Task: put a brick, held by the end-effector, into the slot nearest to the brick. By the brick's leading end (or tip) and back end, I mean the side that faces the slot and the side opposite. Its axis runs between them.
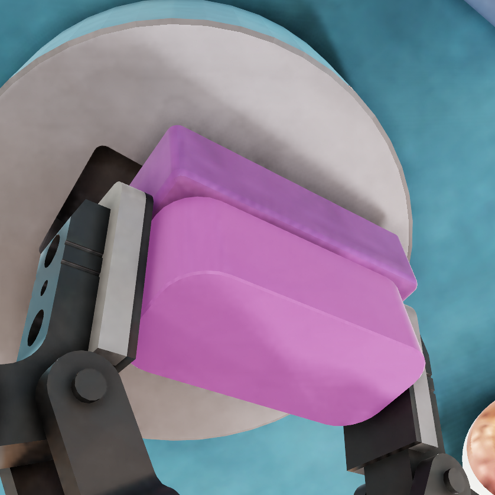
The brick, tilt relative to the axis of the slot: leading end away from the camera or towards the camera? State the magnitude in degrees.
towards, 17 degrees
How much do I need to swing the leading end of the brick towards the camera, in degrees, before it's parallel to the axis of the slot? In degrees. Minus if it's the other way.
-17
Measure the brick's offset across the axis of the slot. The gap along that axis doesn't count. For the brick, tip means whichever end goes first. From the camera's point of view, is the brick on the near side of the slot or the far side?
The near side.
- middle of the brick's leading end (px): [258, 232]
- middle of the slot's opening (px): [187, 261]
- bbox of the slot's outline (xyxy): [35, 141, 329, 360]
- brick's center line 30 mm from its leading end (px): [277, 328]
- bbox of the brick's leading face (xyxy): [99, 120, 402, 315]
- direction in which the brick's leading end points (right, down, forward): [-0.16, -0.68, 0.72]
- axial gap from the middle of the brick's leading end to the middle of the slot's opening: 9.7 mm
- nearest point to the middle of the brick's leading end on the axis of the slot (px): [188, 279]
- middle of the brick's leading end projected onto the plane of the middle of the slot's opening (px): [255, 216]
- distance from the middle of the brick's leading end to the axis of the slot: 20.8 mm
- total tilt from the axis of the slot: 17 degrees
